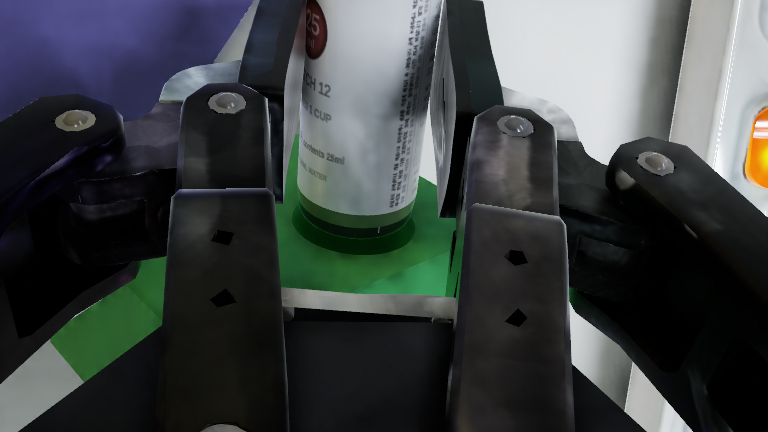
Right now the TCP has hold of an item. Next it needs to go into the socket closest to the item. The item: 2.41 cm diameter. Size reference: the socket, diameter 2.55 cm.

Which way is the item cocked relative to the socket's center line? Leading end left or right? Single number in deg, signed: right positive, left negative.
1
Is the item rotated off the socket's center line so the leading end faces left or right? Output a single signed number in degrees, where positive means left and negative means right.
-1
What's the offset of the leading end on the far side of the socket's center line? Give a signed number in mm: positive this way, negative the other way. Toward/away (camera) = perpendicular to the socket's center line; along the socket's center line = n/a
1
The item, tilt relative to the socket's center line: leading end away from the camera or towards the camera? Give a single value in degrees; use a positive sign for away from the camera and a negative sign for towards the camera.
2
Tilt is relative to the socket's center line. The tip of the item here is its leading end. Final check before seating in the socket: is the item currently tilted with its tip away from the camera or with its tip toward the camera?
It is tilted with its tip 2° away from the camera.
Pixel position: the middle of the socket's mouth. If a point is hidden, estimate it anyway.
[353, 221]
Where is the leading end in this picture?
[354, 213]
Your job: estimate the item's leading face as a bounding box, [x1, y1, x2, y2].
[299, 185, 409, 243]
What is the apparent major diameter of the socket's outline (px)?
124 px
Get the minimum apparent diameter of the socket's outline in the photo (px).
62 px
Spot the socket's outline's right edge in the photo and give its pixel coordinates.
[415, 228]
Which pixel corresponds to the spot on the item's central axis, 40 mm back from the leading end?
[371, 25]
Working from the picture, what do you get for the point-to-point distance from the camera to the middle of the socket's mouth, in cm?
18.0 cm
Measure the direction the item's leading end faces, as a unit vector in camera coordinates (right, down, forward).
[-0.10, 0.85, 0.52]
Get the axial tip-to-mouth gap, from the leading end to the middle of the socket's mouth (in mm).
2 mm
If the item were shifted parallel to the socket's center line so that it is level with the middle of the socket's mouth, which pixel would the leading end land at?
[353, 220]
